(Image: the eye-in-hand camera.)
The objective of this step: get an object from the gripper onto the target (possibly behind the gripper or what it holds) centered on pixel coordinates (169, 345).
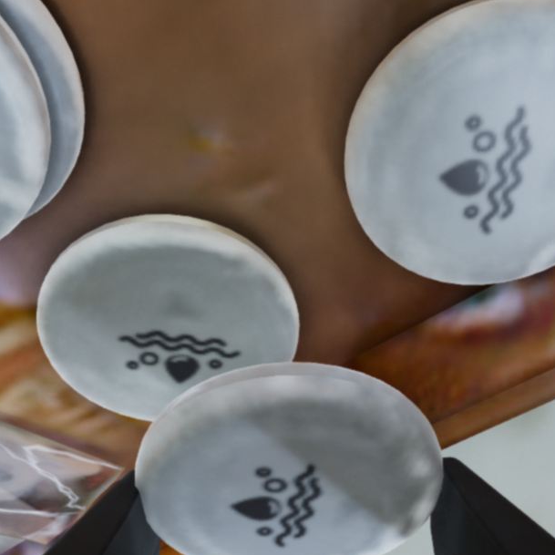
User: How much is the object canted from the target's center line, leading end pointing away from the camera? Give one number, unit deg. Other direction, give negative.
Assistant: 0
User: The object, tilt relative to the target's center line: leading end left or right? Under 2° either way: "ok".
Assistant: ok
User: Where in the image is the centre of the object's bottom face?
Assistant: x=289, y=459
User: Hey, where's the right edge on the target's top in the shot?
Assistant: x=296, y=349
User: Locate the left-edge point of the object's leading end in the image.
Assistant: x=139, y=456
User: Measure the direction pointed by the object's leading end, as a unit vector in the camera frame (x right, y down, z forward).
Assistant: [-0.06, -0.70, 0.71]
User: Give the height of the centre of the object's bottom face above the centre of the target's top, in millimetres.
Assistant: 23.6
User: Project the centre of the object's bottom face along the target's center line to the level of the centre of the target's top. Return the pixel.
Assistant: x=284, y=347
